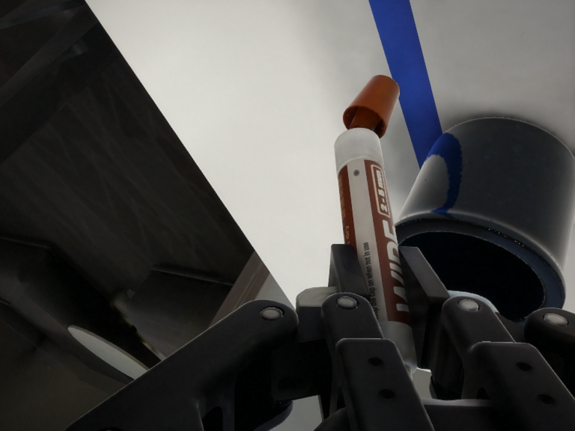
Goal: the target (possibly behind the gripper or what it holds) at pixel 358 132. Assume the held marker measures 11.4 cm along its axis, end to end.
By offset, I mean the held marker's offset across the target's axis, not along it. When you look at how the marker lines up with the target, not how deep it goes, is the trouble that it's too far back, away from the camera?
No

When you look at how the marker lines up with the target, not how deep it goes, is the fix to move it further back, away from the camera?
Yes

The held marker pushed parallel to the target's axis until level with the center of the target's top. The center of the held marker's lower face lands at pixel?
x=363, y=133

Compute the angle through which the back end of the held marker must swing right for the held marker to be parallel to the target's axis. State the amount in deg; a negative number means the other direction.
-24.7

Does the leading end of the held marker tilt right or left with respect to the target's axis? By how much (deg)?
Left, 24.7°

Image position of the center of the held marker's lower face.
x=356, y=144

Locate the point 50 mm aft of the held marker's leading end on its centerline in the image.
x=371, y=248

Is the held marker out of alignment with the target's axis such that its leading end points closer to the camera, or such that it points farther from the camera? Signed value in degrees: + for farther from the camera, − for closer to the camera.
12.0

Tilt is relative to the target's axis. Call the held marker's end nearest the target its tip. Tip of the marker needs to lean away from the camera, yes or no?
No

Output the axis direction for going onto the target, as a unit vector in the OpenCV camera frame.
[0.44, -0.74, 0.51]

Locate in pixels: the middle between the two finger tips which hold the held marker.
x=371, y=274

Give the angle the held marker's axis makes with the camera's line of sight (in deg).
43.5°
